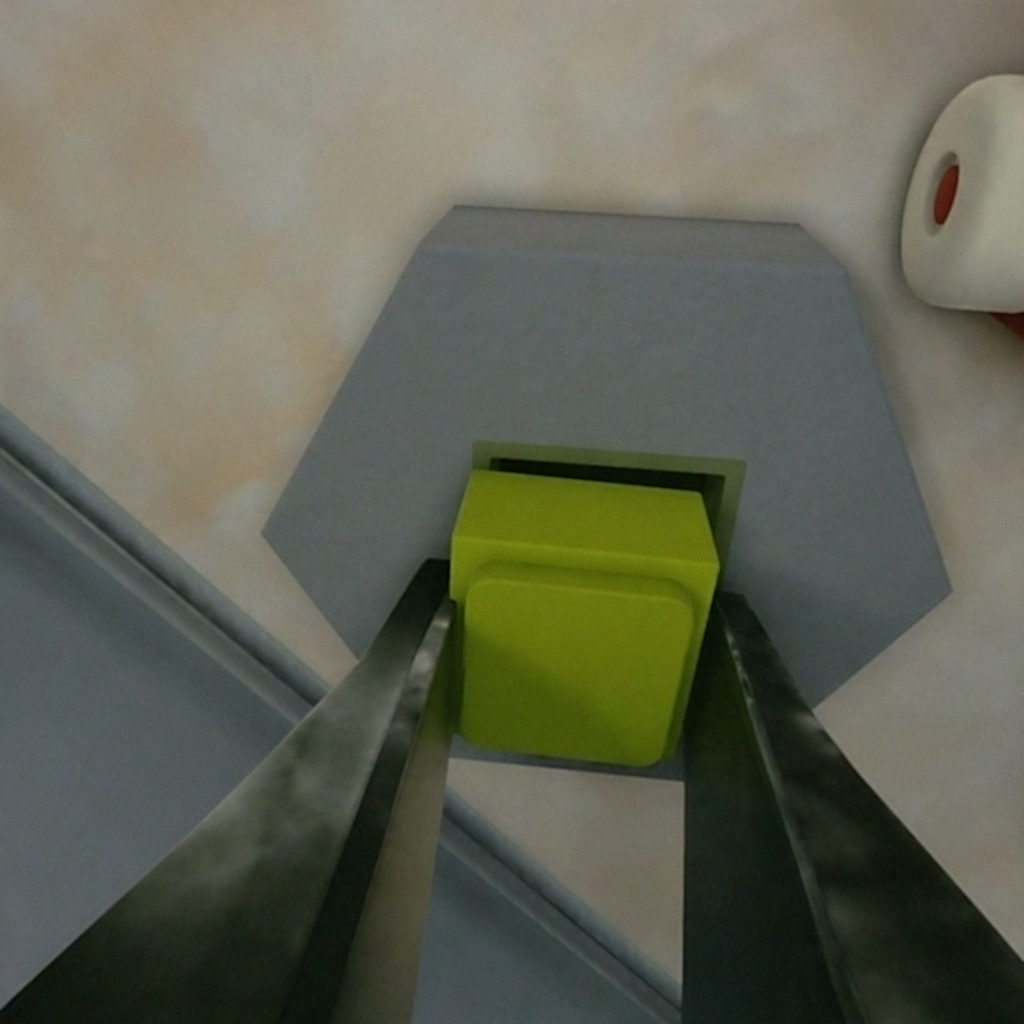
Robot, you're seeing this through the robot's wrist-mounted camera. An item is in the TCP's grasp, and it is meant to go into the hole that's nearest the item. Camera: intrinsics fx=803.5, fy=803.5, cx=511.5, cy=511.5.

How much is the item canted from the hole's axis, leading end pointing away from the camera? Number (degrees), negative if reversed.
2
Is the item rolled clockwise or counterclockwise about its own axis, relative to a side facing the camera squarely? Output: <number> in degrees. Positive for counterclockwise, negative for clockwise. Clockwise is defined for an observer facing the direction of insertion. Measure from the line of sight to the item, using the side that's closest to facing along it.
-4
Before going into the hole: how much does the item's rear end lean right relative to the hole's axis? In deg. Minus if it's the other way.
1
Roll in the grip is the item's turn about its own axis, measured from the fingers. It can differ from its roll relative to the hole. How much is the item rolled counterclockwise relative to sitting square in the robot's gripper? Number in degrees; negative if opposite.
-1
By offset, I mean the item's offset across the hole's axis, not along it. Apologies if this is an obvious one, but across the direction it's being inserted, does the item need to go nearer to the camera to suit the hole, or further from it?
nearer
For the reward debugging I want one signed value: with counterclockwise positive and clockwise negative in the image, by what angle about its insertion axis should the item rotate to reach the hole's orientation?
2°
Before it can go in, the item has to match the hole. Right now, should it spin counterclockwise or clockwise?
counterclockwise
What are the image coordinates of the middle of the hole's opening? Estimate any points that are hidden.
[596, 563]
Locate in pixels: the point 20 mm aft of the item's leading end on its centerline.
[570, 661]
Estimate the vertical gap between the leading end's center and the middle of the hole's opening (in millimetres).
1.0 mm
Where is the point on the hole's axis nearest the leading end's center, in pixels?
[596, 567]
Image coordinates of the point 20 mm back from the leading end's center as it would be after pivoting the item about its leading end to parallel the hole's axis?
[568, 665]
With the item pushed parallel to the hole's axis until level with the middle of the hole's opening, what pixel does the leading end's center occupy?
[574, 571]
